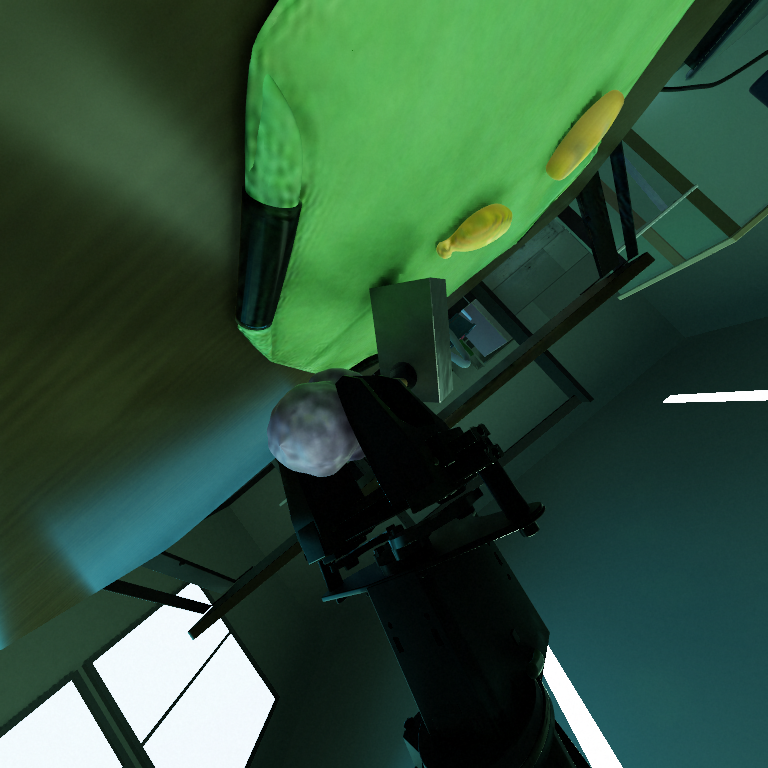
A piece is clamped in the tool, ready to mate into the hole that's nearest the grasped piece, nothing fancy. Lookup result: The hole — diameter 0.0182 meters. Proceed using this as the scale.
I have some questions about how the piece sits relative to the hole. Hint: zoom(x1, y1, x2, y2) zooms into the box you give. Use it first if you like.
zoom(350, 340, 450, 440)
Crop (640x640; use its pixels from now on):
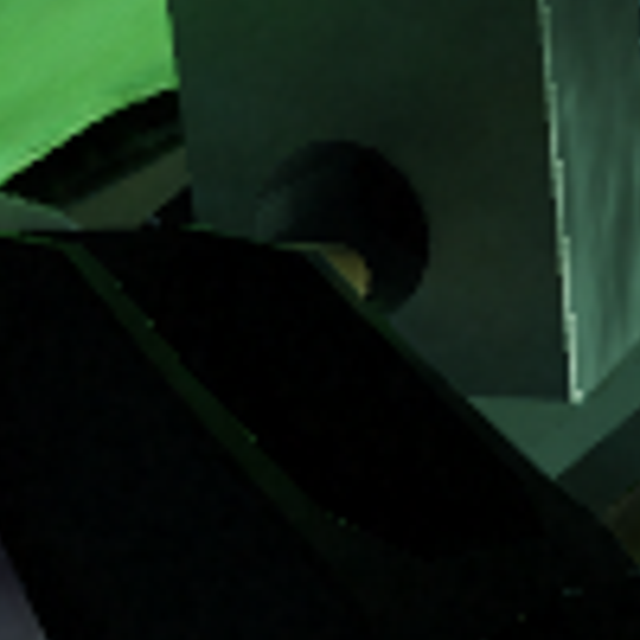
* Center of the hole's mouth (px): x=338, y=233
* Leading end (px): x=348, y=271
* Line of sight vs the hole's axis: 29.0 deg
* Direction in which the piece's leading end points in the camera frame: [0.51, -0.23, 0.83]
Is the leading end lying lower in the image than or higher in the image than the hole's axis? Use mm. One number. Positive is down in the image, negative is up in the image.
3.1
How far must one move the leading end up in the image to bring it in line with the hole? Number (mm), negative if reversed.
3.1
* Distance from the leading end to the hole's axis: 3.5 mm
